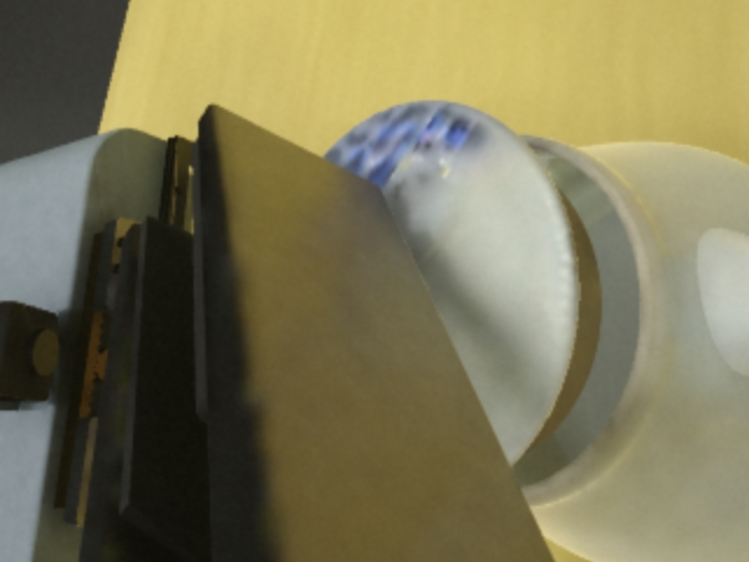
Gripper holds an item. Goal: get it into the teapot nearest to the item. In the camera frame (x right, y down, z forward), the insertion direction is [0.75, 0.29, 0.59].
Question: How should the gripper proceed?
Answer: Swing the item's rear end 2.3° up in the image and 2.4° away from the camera, pivoting on its leading end. Then slide it straight in.
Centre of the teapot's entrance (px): [481, 307]
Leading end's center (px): [462, 303]
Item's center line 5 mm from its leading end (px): [443, 299]
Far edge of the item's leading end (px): [356, 277]
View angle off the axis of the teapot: 39.5°
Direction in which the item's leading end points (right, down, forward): [0.74, 0.24, 0.63]
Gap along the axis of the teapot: 3.9 mm
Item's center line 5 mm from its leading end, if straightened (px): [442, 298]
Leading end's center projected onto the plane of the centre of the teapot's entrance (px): [477, 306]
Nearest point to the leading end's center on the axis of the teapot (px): [466, 303]
